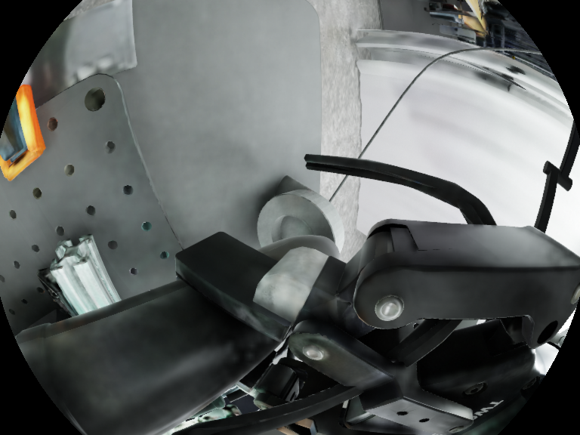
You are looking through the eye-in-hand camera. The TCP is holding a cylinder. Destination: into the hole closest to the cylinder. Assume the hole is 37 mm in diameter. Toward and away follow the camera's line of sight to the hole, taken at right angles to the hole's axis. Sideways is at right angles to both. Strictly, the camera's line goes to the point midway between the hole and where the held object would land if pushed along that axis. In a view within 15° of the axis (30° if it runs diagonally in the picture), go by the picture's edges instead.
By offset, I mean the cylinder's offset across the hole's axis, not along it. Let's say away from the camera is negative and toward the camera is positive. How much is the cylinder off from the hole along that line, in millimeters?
+17.3 mm
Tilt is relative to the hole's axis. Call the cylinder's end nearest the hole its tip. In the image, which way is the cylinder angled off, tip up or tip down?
Tip down
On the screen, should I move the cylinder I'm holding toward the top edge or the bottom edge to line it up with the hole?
top
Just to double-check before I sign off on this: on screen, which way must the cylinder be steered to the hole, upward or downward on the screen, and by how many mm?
Upward, 21.2 mm
